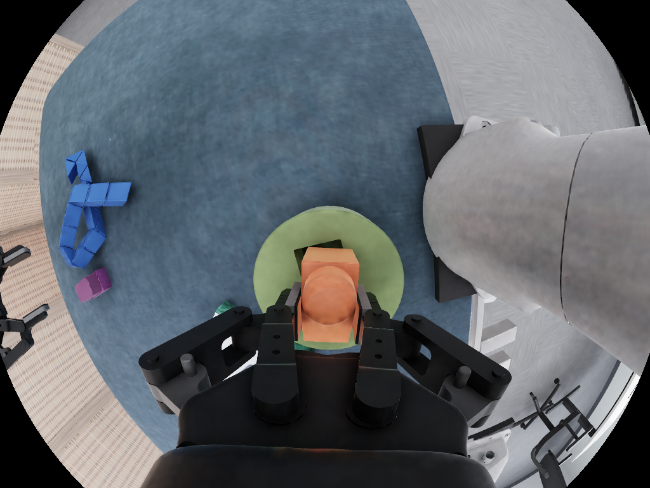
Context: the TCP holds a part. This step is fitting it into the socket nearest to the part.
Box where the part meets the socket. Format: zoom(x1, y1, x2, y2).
zoom(250, 190, 430, 370)
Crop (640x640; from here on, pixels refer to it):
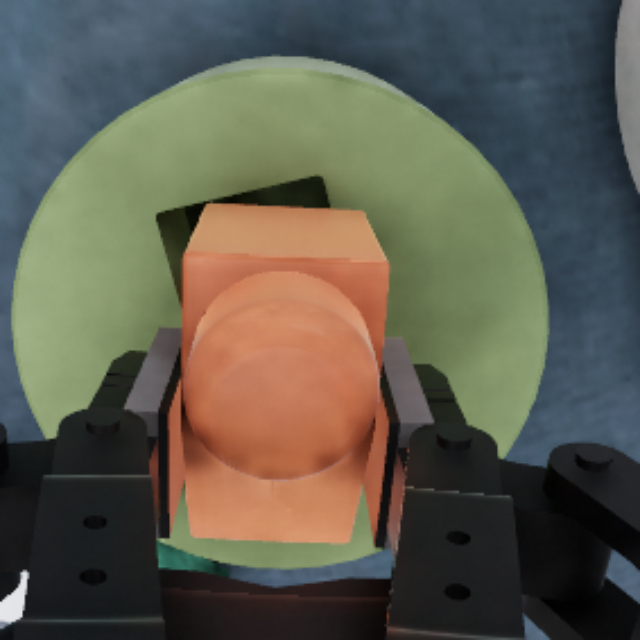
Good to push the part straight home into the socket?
No. Turn the part 16° counterclockwise, as seen from its tail end. Shift the part 2.0 mm toward the camera. Then slide it straight in.
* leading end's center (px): (279, 360)
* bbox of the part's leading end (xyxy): [200, 202, 367, 497]
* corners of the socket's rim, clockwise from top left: (153, 213), (322, 173), (390, 467), (239, 498)
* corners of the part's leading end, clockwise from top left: (205, 202), (367, 209), (345, 497), (200, 490)
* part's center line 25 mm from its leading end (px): (276, 414)
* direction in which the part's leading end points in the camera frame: [0.03, -0.19, 0.98]
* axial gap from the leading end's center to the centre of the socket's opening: 1.4 mm
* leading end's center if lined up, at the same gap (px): (277, 351)
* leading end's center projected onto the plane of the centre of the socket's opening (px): (279, 357)
